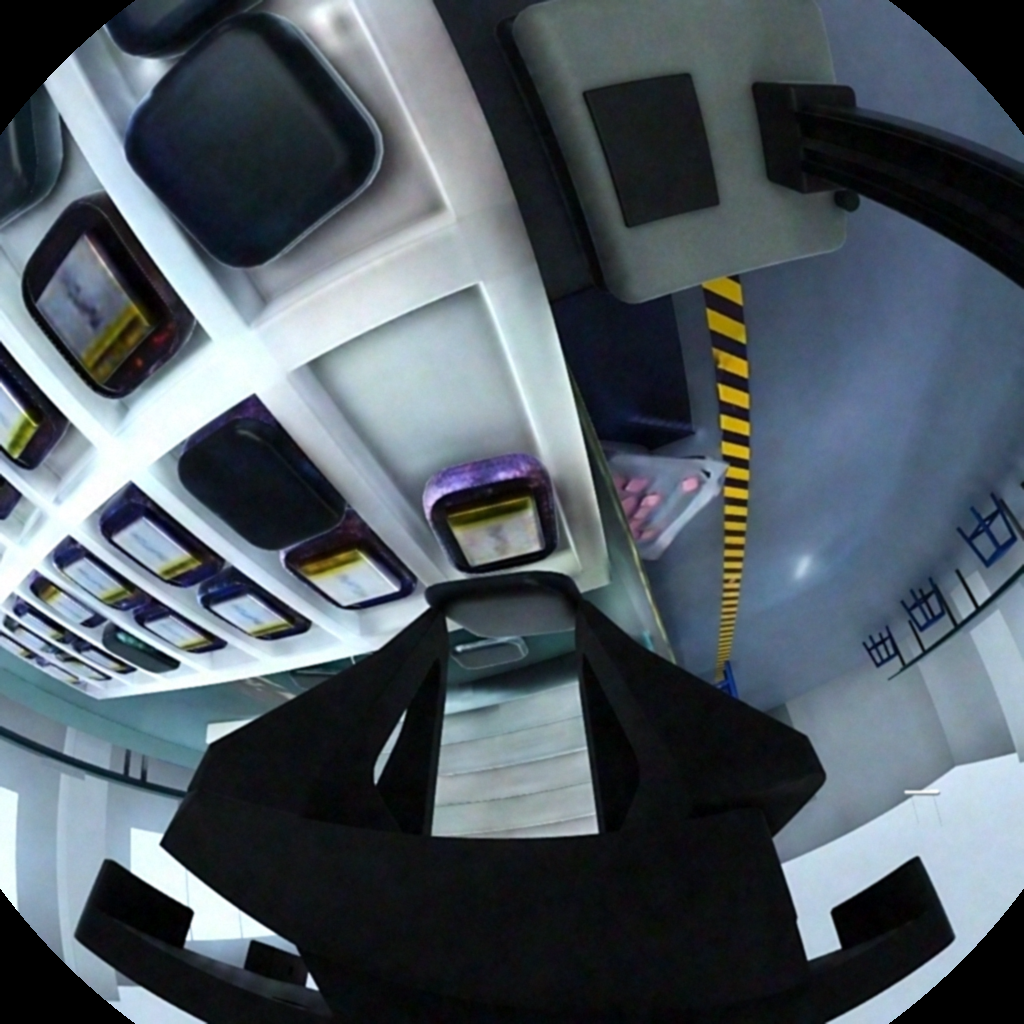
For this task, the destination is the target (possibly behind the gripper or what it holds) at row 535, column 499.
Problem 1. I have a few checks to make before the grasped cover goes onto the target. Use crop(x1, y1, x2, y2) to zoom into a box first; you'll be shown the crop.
crop(350, 440, 630, 720)
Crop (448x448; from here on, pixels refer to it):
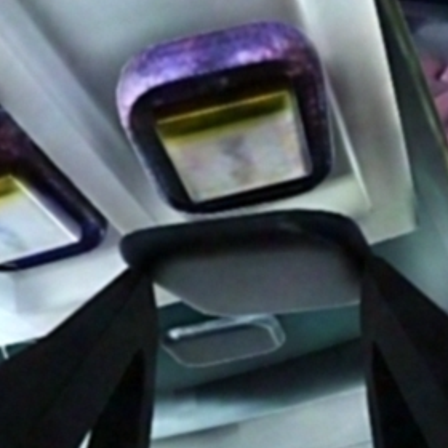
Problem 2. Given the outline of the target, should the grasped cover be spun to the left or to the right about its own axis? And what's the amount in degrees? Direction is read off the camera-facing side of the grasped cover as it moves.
7.6 degrees right
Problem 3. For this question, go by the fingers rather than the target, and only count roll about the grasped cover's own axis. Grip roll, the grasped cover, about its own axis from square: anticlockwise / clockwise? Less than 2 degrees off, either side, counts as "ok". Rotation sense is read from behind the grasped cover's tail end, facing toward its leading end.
anticlockwise
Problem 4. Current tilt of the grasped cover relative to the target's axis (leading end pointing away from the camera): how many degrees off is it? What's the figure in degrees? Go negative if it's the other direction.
-9.5
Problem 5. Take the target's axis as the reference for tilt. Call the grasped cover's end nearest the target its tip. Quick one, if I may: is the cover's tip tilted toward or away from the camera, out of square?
Toward
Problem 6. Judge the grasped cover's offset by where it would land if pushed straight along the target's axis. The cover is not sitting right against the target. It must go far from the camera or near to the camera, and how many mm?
Far from the camera, by 3.3 mm.
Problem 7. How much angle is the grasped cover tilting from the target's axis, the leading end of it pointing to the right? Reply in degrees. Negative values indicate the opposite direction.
+8.2
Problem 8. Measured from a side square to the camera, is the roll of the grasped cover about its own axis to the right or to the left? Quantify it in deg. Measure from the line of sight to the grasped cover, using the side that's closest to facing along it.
17.1 degrees left
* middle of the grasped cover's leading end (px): (260, 264)
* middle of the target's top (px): (238, 153)
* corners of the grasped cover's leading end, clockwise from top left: (94, 232), (345, 198), (391, 285), (205, 306)
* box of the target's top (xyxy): [150, 89, 314, 206]
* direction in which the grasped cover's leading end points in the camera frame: [-0.02, -0.86, 0.50]
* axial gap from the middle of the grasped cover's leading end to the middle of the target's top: 26.8 mm
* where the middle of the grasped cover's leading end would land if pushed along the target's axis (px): (239, 142)
